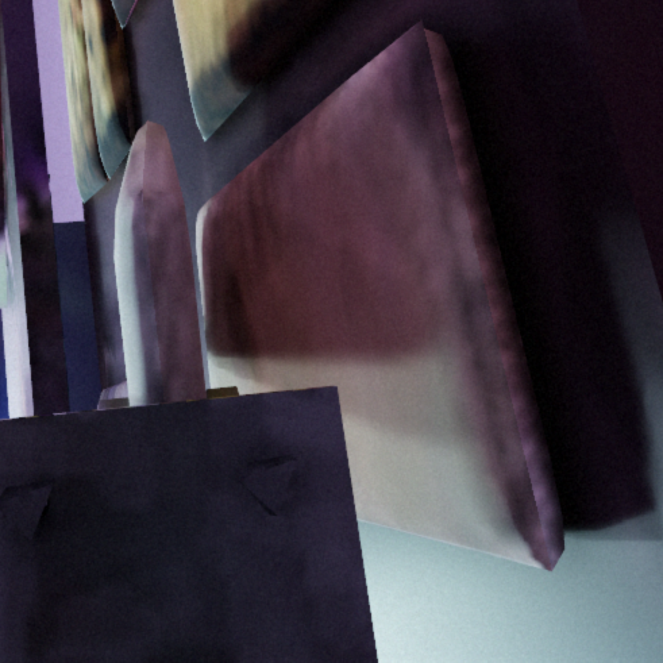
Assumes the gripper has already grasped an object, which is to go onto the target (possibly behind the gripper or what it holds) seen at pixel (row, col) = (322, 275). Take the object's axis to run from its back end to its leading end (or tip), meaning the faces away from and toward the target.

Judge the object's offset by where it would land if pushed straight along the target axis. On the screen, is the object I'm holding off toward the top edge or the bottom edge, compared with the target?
top
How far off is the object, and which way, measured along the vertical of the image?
1 mm toward the top
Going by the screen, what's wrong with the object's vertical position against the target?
It's high
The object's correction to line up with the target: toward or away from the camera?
Away
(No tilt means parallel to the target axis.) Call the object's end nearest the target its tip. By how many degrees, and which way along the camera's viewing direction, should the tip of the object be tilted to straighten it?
15° away from the camera
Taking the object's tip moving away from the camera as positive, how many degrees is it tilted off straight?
-15°
